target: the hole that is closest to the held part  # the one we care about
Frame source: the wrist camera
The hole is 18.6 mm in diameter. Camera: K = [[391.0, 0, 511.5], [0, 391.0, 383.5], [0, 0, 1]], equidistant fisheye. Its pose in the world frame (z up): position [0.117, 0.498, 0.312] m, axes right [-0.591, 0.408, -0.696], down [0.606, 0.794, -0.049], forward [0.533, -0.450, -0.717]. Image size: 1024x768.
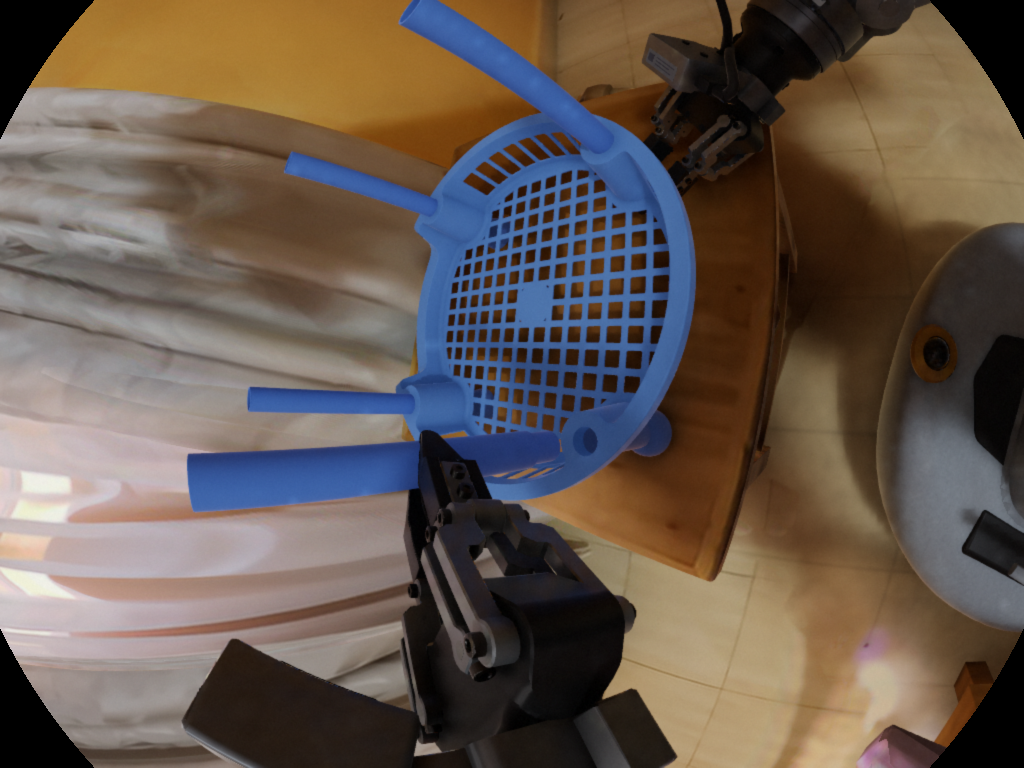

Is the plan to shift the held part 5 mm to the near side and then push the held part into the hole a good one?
No. Swing the held part's rear end 4° to the near side, pivoting on its leading end. Then make that move, and slide it straight in.

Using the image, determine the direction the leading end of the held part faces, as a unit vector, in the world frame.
[-0.08, 0.01, -1.00]

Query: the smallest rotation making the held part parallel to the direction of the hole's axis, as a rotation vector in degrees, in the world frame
[0, -4, 0]

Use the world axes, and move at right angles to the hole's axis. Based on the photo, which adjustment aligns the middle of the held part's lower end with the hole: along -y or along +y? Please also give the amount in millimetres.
2 mm +y
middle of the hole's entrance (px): [584, 441]
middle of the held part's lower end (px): [549, 445]
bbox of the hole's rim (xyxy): [573, 426, 597, 455]
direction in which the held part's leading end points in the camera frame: [0.74, 0.01, 0.67]
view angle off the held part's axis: 43°
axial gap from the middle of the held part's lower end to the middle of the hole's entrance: 29 mm
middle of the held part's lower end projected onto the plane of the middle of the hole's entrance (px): [578, 442]
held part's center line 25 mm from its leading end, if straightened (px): [520, 449]
